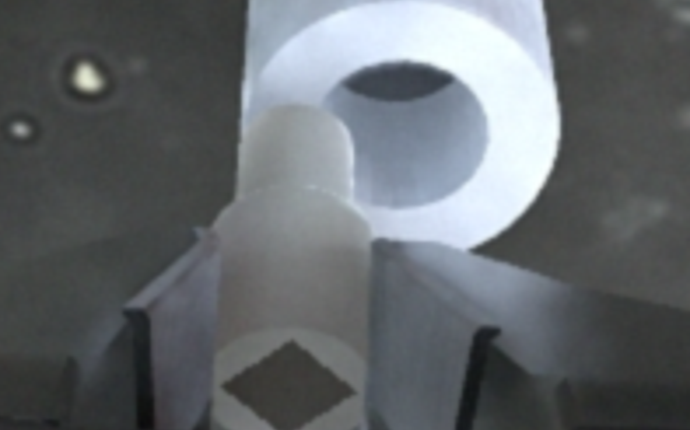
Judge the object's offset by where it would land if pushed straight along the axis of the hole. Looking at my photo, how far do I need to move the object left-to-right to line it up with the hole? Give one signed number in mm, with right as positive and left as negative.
+8 mm

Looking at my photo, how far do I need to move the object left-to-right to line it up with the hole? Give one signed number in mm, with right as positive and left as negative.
+8 mm

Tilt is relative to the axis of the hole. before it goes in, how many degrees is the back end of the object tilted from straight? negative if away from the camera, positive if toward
-6°
